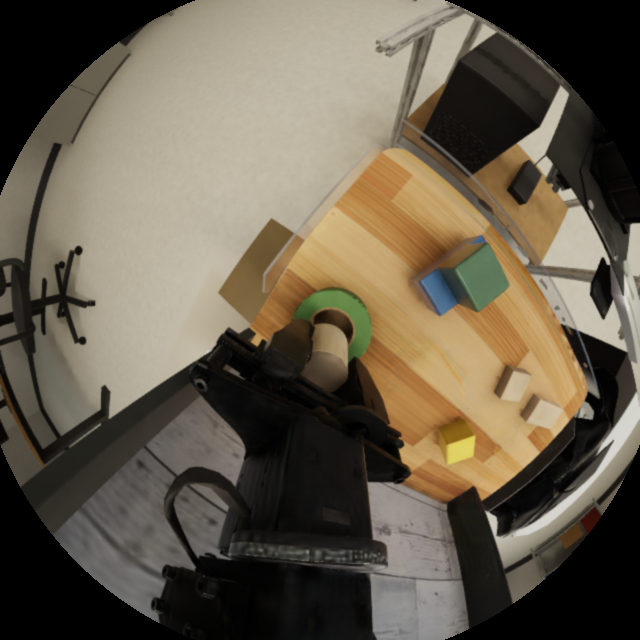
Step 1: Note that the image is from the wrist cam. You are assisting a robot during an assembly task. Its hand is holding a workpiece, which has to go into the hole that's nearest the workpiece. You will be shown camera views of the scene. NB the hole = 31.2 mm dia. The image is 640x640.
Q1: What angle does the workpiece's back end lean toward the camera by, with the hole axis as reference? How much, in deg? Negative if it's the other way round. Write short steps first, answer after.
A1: If it were straight, the workpiece would be seen about 20° from end-on
It's seen about 32° from end-on
Its back end leans 32 - 20 = 12° away from the camera, so its leading end points toward the camera
Final answer: -12

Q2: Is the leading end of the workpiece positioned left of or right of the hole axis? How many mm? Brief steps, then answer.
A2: Leading end at (324, 343), hole at (330, 331)
Gap along the axis ≈ 18.0 mm
Pushed straight in, it lands at (327, 335)
Its miss has a component of 1.4 px left
Scale that way ≈ 1.42 px/mm
Offset = 1.4 / 1.42 = 1.0 mm
Final answer: Left, 1.0 mm

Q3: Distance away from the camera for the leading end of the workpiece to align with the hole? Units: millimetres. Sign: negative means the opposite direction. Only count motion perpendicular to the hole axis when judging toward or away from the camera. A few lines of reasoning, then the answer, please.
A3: Leading end at (324, 343), hole at (330, 331)
Gap along the axis ≈ 18.0 mm
Pushed straight in, it lands at (327, 335)
Its miss has a component of 5.4 px away from the camera
Scale that way ≈ 1.35 px/mm
Offset = 5.4 / 1.35 = 4.0 mm
Final answer: -4.0
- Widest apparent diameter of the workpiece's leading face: 46 px
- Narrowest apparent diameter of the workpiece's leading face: 39 px
